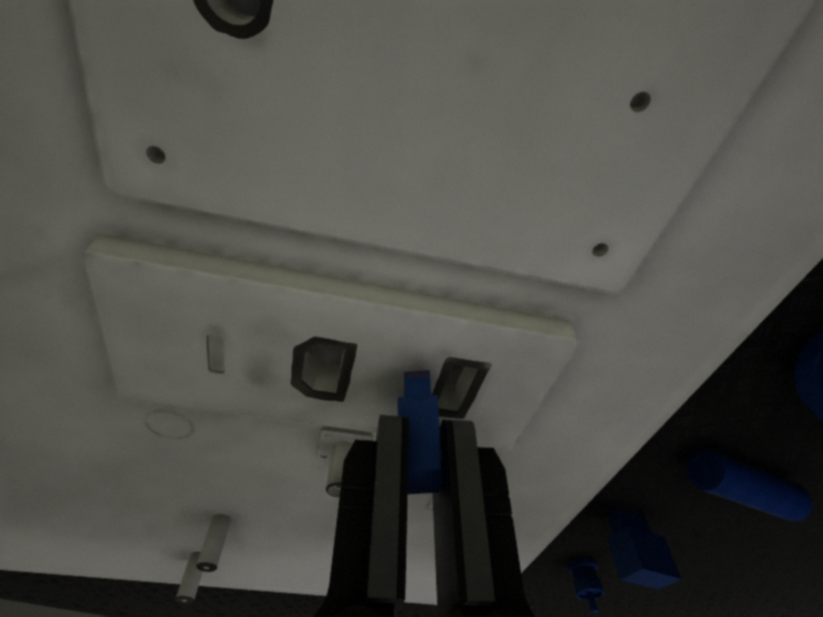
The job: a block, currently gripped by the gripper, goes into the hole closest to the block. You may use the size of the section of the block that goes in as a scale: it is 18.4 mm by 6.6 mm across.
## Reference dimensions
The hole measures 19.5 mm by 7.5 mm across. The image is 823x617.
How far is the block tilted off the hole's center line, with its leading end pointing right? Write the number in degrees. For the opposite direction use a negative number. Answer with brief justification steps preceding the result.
Leading end at (419, 394)
20 mm back along its center line: (421, 459)
If it were straight, that would be at (420, 460)
The difference has a component of 0.7 px right
At about 4.23 px/mm, that's 0.7 / 4.23 = 0.2 mm
Its back end leans asin(0.2 / 20) = 1° that way, so its leading end points left
Final answer: -1
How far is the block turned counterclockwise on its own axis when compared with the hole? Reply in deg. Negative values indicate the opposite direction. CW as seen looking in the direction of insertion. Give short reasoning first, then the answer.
Across its leading end, its midline runs from (407, 394) to (431, 393)
Matched to the hole, that would run from (407, 392) to (431, 396)
So it's rolled about 18° counterclockwise
Final answer: 18
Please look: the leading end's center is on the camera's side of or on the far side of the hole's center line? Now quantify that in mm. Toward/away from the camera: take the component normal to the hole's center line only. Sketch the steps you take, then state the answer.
Leading end at (419, 394), hole at (456, 390)
Gap along the axis ≈ 3.0 mm
Pushed straight in, it lands at (419, 385)
Its miss has a component of 6.6 px towards the camera
Scale that way ≈ 2.39 px/mm
Offset = 6.6 / 2.39 = 2.8 mm
Final answer: 2.8 mm to the camera's side
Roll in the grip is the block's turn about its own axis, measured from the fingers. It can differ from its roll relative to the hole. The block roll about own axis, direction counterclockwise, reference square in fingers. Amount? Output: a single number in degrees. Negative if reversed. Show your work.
Across its leading end, its midline runs from (407, 394) to (431, 393)
Square in the fingers, that would run from (407, 393) to (431, 395)
So it's rolled about 11° counterclockwise
Final answer: 11
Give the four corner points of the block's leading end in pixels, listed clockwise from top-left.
(404, 371), (429, 369), (432, 415), (409, 416)
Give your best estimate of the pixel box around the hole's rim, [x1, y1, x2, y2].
[435, 365, 478, 412]
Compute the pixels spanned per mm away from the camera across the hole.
2.4
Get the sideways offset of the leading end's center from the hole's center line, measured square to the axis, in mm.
10.5
